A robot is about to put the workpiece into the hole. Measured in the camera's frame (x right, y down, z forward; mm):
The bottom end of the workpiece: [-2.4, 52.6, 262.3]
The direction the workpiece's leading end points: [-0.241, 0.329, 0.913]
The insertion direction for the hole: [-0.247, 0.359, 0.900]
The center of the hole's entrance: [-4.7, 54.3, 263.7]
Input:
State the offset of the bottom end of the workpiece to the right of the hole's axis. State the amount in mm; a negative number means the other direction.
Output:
1.7
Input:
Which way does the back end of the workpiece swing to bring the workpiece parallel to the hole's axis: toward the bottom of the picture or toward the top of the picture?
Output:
Up
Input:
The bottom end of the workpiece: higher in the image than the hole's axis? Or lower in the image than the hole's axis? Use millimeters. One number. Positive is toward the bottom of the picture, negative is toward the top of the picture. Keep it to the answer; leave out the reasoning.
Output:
-1.1
